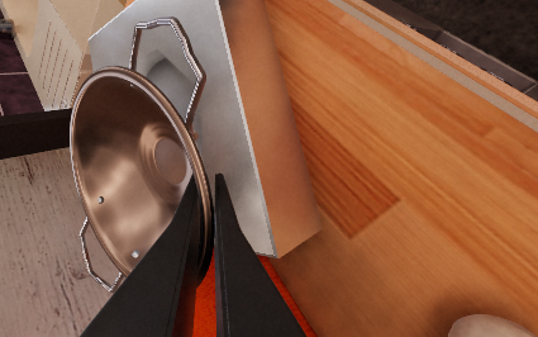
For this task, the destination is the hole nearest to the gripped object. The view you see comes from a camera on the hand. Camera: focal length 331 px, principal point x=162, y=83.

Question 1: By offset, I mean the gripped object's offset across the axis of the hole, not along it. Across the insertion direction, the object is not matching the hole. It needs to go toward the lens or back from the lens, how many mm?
Back from the lens, 32.2 mm.
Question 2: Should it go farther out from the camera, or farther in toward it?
Farther out from the camera, 32.2 mm.
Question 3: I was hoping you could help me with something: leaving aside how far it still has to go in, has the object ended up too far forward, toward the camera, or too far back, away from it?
forward
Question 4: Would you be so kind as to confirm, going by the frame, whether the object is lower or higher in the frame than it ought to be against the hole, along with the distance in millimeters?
Lower, 20.3 mm
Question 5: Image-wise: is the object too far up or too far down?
Too far down
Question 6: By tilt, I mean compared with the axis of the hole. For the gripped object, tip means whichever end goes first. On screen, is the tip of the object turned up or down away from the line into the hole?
up
